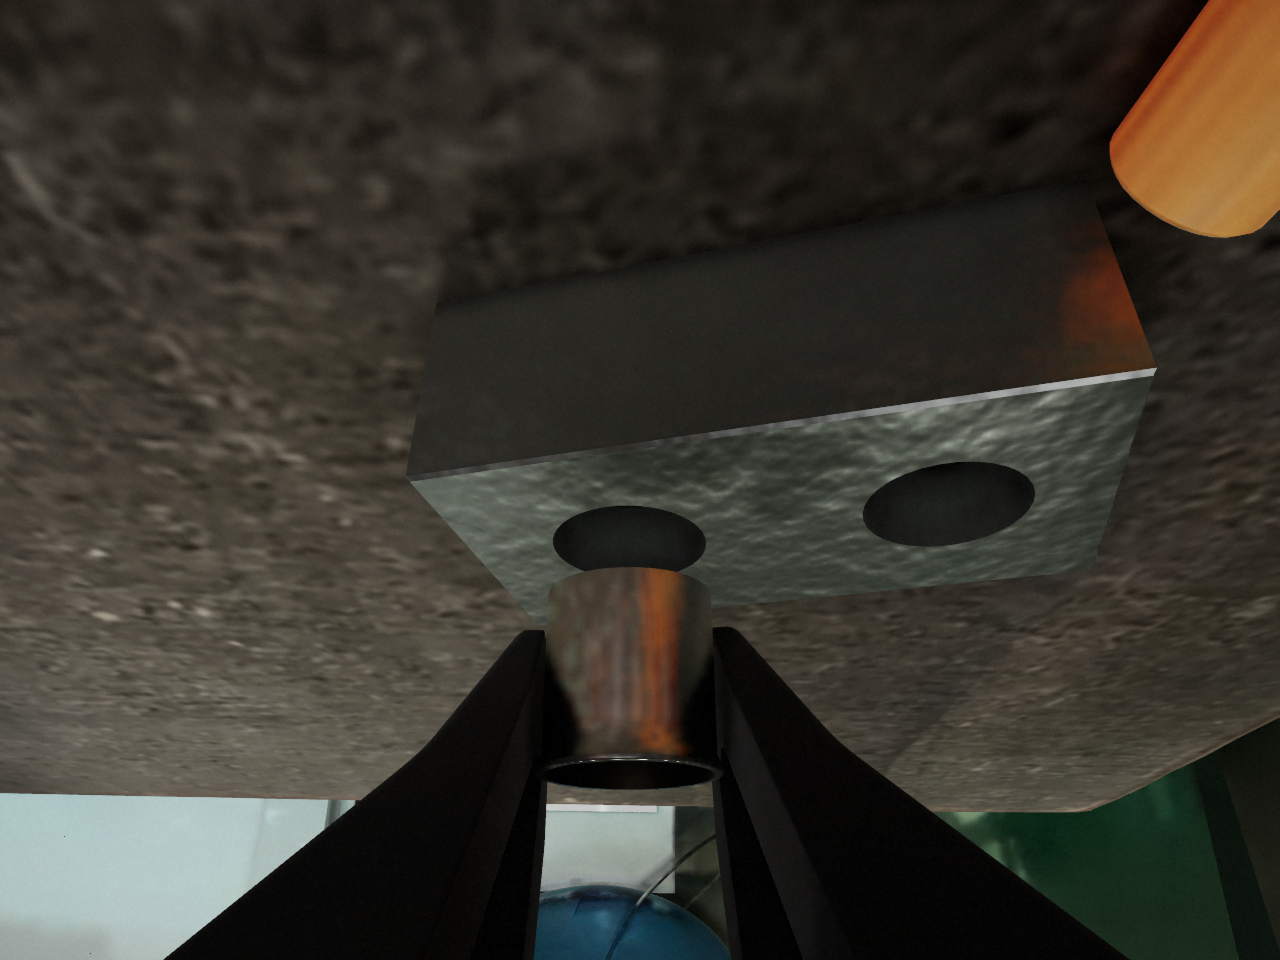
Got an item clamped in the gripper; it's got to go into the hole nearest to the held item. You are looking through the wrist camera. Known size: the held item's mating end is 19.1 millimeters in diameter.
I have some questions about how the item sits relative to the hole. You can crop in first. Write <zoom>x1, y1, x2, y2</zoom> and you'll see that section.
<zoom>330, 250, 890, 810</zoom>
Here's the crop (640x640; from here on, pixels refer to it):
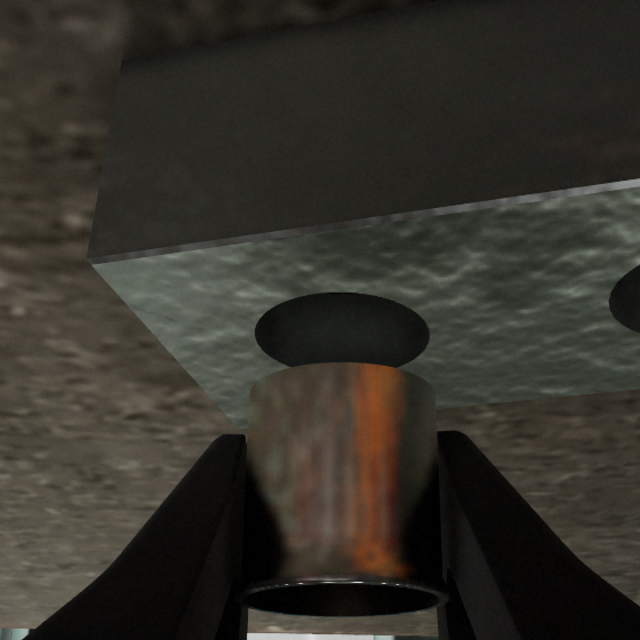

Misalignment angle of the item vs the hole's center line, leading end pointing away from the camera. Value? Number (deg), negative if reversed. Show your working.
If it were straight, the item would be seen about 65° from end-on
It's seen about 70° from end-on
Its rear end leans 70 - 65 = 5° away from the camera, so its leading end points towards the camera
=> -5

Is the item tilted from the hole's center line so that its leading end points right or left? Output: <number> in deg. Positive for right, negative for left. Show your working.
Leading end at (342,395)
20 mm back along its center line: (342,596)
If it were straight, that would be at (338,592)
The difference has a component of 3.8 px right
At about 10.7 px/mm, that's 3.8 / 10.7 = 0.4 mm
Its rear end leans asin(0.4 / 20) = 1° that way, so its leading end points left
=> -1

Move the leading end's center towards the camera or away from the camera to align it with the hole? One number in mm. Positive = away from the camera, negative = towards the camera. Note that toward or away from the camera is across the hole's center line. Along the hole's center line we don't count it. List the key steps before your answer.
Leading end at (342,395), hole at (342,337)
Gap along the axis ≈ 13.8 mm
Pushed straight in, it lands at (344,281)
Its miss has a component of 55.8 px towards the camera
Scale that way ≈ 4.32 px/mm
Offset = 55.8 / 4.32 = 12.9 mm
=> 12.9

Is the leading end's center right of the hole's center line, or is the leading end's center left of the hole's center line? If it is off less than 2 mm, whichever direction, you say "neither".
neither

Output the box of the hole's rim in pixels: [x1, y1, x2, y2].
[255, 292, 429, 376]

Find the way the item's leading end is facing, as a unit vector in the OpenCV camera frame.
[0.00, -0.89, 0.45]

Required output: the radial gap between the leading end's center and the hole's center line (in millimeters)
12.9
